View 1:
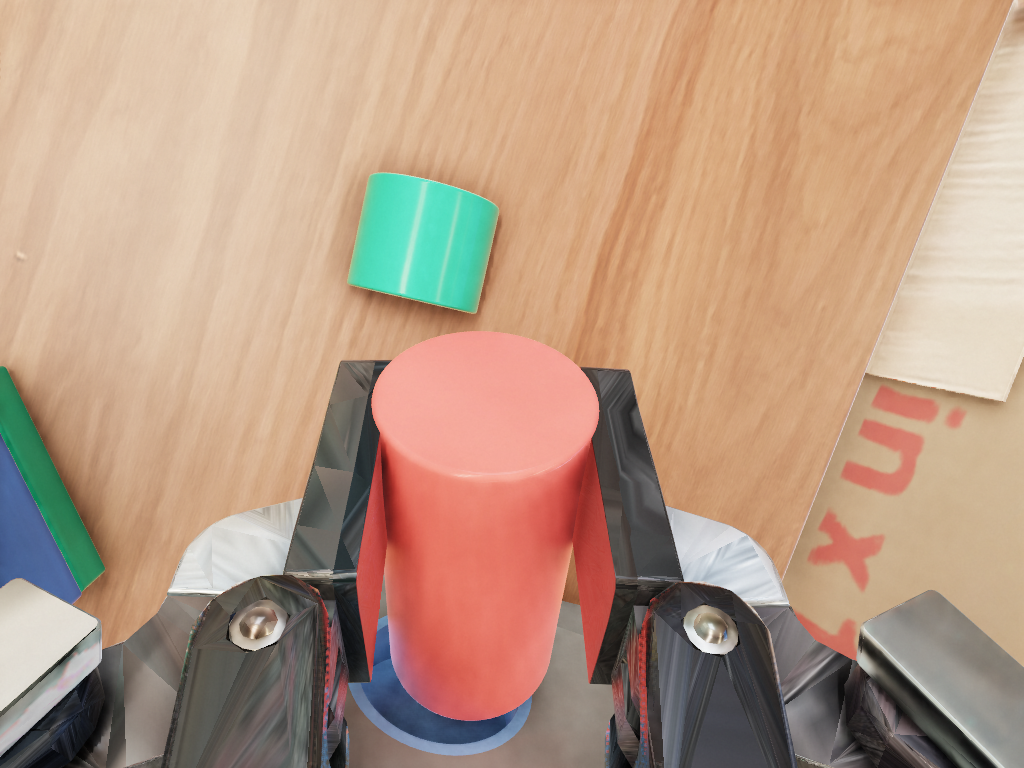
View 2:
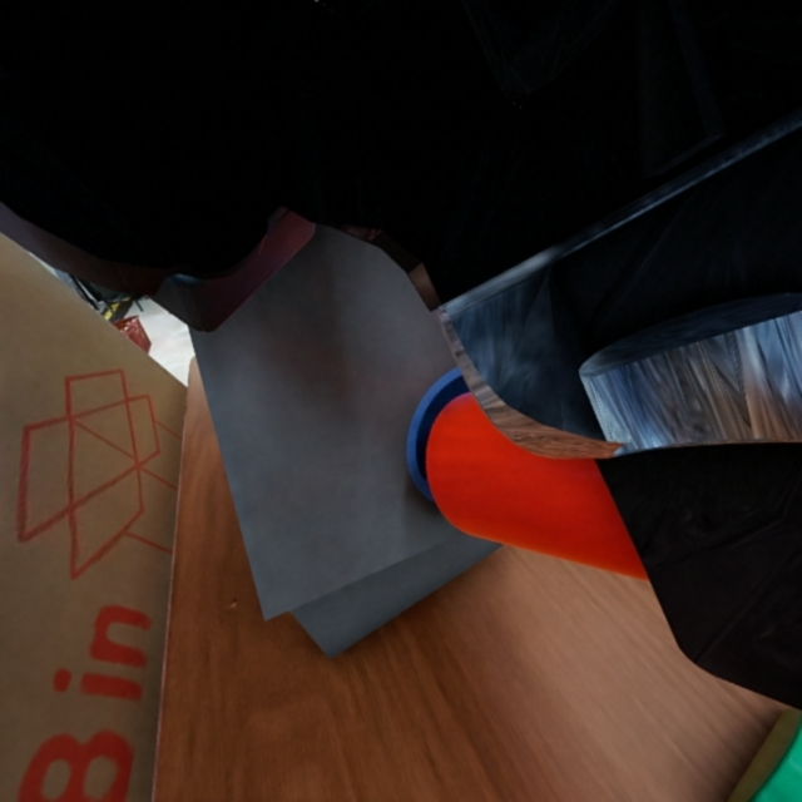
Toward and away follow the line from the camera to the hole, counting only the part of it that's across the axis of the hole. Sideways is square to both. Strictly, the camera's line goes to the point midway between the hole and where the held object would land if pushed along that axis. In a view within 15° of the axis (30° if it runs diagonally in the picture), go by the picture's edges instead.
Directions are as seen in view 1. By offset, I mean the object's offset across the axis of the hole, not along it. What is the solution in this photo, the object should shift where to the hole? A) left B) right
A
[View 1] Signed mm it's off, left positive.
-3.6 mm
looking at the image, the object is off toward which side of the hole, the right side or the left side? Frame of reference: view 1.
the right side
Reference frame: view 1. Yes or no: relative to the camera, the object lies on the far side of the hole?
Yes
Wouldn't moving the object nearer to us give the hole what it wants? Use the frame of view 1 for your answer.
Yes
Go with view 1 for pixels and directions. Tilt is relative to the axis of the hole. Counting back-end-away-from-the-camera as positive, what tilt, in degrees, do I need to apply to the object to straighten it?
21 degrees
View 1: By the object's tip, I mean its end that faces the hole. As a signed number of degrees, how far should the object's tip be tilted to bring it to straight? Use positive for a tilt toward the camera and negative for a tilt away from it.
+21°
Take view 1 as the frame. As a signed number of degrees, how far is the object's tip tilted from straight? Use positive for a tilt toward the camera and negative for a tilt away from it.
-21°
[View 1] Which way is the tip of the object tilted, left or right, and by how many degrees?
Right, 8 degrees
